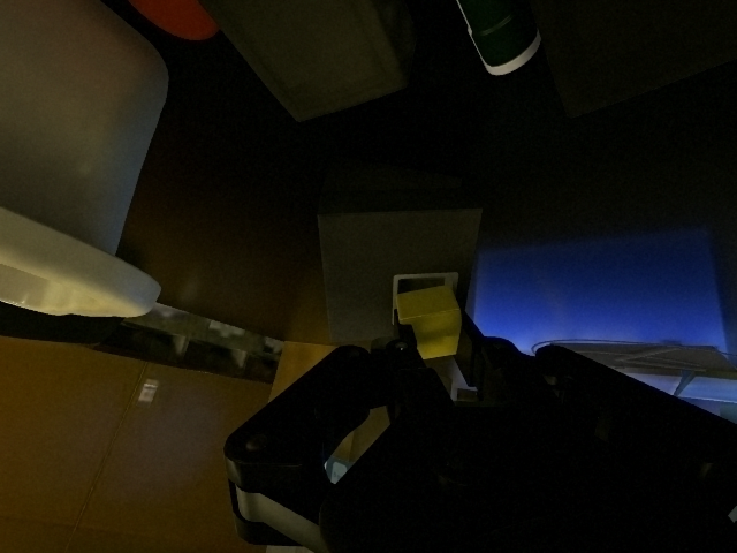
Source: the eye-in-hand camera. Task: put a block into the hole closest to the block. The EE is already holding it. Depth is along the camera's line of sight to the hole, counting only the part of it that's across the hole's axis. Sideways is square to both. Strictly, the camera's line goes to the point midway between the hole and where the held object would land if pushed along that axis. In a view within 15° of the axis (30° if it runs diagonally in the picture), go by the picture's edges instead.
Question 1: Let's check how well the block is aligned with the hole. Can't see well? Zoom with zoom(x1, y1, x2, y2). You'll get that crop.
zoom(350, 240, 470, 360)
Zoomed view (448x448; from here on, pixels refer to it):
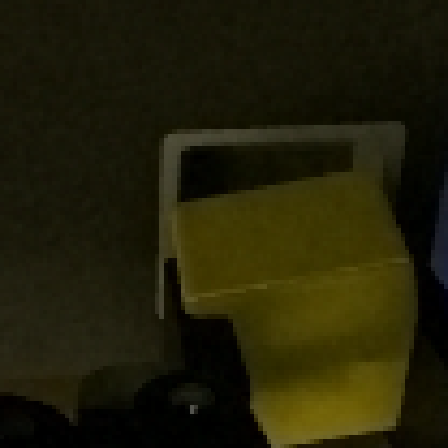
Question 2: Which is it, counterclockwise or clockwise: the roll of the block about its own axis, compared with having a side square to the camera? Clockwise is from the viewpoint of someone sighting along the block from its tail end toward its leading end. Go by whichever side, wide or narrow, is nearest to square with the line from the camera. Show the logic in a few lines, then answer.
Across its leading end, its midline runs from (185, 279) to (383, 243)
Square to the camera, that would run from (187, 284) to (382, 237)
So it's rolled about 4° clockwise
Answer: Clockwise
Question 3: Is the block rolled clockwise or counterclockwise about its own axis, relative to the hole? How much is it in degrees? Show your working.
Across its leading end, its midline runs from (185, 279) to (383, 243)
Matched to the hole, that would run from (184, 263) to (383, 259)
So it's rolled about 12° counterclockwise
Answer: Counterclockwise, 12°
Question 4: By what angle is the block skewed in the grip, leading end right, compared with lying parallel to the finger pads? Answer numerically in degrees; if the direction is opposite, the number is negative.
0
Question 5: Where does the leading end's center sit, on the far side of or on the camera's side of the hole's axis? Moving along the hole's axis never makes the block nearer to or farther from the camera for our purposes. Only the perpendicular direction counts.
Far side
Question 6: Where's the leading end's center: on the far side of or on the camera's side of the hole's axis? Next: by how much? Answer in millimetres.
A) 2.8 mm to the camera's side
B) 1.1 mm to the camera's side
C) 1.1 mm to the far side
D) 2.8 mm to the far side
D
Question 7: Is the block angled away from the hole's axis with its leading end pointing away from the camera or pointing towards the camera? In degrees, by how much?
Away, 2°
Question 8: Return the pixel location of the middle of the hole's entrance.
(276, 225)
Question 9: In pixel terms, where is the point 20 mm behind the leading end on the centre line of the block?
(308, 356)
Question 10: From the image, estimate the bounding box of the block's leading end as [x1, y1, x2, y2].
[168, 161, 392, 351]
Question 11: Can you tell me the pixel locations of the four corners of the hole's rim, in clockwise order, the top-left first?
(179, 146), (388, 137), (365, 297), (173, 308)
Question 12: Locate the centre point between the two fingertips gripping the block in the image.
(289, 326)
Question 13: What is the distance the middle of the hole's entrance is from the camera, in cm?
17.7 cm
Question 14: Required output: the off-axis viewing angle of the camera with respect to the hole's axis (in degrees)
38°
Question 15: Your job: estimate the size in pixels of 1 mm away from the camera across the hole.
5.6
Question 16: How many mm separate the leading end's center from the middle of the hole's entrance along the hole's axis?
4.5 mm
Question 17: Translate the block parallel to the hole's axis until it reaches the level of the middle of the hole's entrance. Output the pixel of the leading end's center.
(277, 242)
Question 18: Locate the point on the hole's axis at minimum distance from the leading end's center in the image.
(283, 244)
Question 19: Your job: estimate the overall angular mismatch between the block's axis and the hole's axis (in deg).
3°
